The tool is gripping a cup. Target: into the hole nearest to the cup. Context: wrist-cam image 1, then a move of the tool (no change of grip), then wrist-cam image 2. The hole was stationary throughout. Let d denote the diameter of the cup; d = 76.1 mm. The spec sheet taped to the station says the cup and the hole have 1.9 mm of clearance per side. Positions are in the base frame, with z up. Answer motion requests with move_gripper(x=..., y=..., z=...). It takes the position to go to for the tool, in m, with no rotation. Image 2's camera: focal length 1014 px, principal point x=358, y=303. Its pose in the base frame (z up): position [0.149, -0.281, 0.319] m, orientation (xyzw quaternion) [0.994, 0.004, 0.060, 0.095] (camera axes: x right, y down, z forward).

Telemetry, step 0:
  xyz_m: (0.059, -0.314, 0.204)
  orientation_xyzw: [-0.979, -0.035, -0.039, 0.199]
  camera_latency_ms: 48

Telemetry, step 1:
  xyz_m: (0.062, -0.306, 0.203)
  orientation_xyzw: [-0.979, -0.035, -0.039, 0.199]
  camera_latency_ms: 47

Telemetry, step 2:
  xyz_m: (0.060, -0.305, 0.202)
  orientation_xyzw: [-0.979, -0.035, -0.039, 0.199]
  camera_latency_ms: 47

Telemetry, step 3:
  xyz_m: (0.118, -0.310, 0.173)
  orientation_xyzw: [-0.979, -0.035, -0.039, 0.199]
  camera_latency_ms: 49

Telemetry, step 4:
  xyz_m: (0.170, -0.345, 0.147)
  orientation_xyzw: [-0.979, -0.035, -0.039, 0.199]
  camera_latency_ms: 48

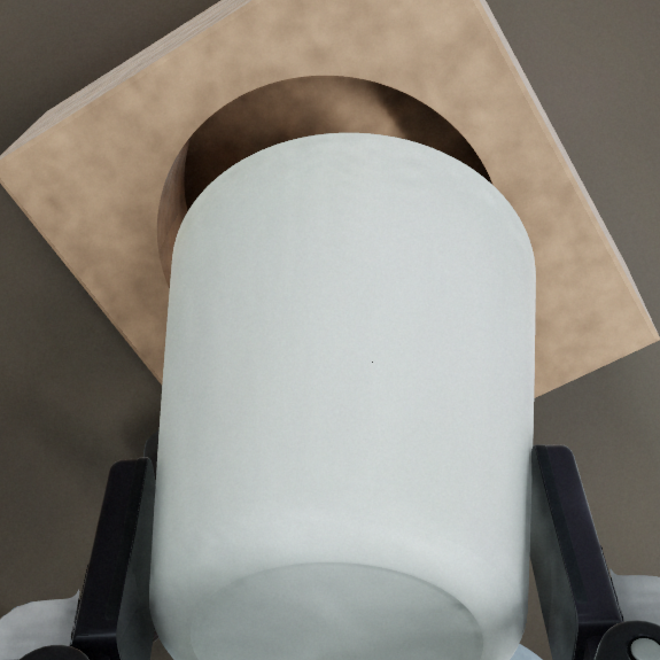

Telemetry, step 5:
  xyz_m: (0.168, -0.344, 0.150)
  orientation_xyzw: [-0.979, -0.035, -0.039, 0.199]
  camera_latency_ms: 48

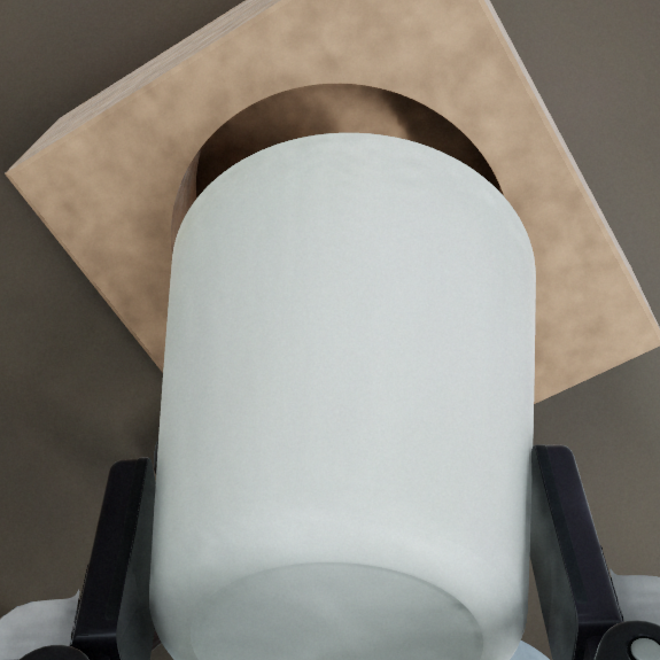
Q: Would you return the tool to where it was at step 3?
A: move_gripper(x=0.118, y=-0.310, z=0.173)
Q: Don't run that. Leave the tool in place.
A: move_gripper(x=0.168, y=-0.344, z=0.150)
